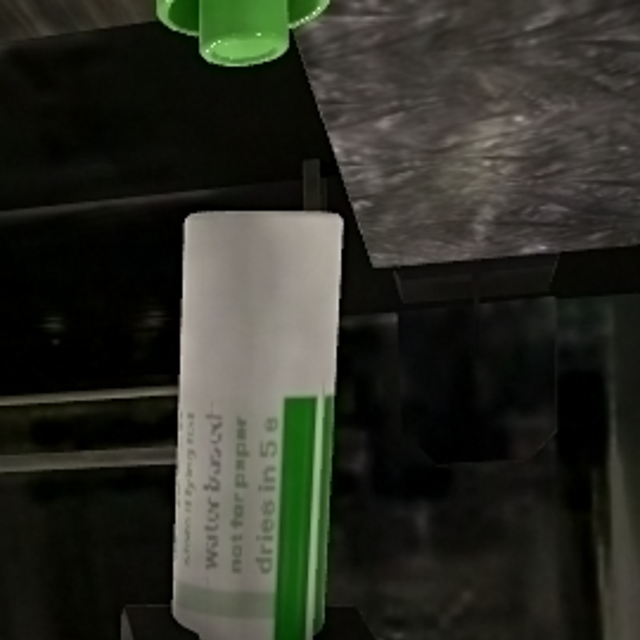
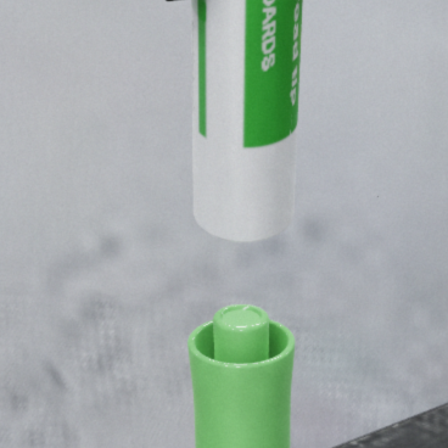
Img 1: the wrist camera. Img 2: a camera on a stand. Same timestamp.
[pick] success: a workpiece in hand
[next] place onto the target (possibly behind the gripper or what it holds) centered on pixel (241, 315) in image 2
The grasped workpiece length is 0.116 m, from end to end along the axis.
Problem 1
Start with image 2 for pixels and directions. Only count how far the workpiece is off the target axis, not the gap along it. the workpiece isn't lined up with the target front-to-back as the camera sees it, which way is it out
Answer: back, away from the camera
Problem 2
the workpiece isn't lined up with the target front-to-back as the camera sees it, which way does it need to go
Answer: forward, toward the camera
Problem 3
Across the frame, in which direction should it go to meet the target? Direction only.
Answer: left
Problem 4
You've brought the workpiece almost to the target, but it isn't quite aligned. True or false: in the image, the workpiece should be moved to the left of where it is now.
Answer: True
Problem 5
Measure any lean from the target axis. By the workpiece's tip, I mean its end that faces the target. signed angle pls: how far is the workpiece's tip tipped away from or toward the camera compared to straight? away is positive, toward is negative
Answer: +11°
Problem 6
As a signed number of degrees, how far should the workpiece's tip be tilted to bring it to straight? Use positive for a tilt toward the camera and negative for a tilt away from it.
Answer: +11°
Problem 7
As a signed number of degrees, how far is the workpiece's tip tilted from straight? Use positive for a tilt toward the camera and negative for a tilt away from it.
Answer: -11°
